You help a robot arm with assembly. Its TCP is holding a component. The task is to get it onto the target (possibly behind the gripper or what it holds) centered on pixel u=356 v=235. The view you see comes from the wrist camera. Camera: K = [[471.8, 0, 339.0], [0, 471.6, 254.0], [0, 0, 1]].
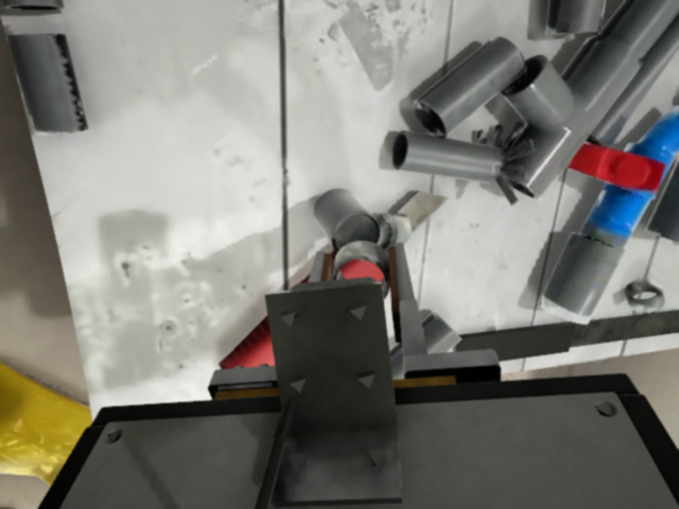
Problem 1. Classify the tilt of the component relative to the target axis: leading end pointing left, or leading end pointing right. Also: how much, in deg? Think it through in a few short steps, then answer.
Leading end at (363, 265)
10 mm back along its center line: (361, 274)
If it were straight, that would be at (369, 274)
The difference has a component of 7.6 px left
At about 2.13 px/mm, that's 7.6 / 2.13 = 3.6 mm
Its tail end leans asin(3.6 / 10) = 21° that way, so its leading end points right
Final answer: 21° right

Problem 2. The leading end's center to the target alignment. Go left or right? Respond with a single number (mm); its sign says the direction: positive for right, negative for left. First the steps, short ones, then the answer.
Leading end at (363, 265), target at (356, 235)
Gap along the axis ≈ 13.8 mm
Pushed straight on, it lands at (354, 254)
Its miss has a component of 1.8 px left
Scale that way ≈ 1.96 px/mm
Offset = 1.8 / 1.96 = 0.9 mm
Final answer: 0.9

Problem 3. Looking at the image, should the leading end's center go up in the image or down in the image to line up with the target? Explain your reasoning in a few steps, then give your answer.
Leading end at (363, 265), target at (356, 235)
Gap along the axis ≈ 13.8 mm
Pushed straight on, it lands at (354, 254)
Its miss has a component of 18.4 px down in the image
Scale that way ≈ 1.89 px/mm
Offset = 18.4 / 1.89 = 9.7 mm
Final answer: Up

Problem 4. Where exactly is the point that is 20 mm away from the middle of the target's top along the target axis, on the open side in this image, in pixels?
(369, 250)

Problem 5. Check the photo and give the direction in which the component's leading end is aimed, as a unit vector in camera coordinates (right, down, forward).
[0.09, -0.37, 0.93]
